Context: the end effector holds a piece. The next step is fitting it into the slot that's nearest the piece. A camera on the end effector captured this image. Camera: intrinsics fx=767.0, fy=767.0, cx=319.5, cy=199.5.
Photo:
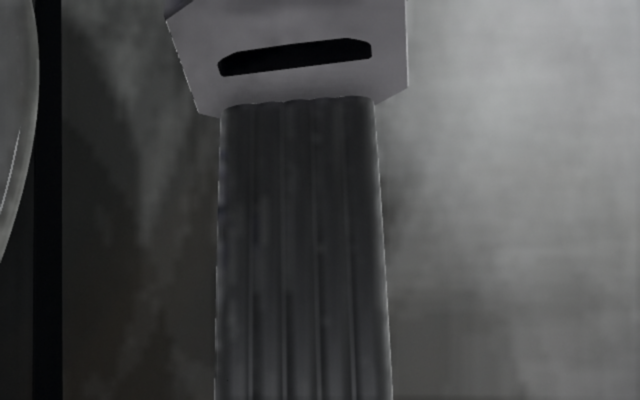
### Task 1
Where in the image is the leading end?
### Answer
(297, 100)

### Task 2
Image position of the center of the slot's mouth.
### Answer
(293, 56)

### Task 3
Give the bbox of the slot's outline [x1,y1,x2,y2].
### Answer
[217, 38, 371, 75]

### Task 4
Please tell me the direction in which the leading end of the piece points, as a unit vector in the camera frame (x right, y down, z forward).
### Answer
[-0.03, -0.86, 0.50]

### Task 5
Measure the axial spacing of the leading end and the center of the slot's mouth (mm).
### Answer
7.7

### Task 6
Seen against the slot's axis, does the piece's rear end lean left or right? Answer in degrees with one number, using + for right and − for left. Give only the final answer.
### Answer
-1.4

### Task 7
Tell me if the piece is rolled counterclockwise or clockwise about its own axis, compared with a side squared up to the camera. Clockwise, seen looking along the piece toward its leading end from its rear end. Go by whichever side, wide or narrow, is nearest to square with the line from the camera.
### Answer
Counterclockwise

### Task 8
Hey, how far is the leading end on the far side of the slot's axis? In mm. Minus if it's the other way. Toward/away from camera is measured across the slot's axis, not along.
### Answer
-1.5

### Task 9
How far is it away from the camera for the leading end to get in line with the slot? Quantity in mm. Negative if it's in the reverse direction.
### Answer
+1.5

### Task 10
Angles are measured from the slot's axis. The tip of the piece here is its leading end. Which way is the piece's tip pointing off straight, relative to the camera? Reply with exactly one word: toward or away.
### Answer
toward

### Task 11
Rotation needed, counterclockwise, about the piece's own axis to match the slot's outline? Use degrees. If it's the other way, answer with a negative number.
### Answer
+1.5
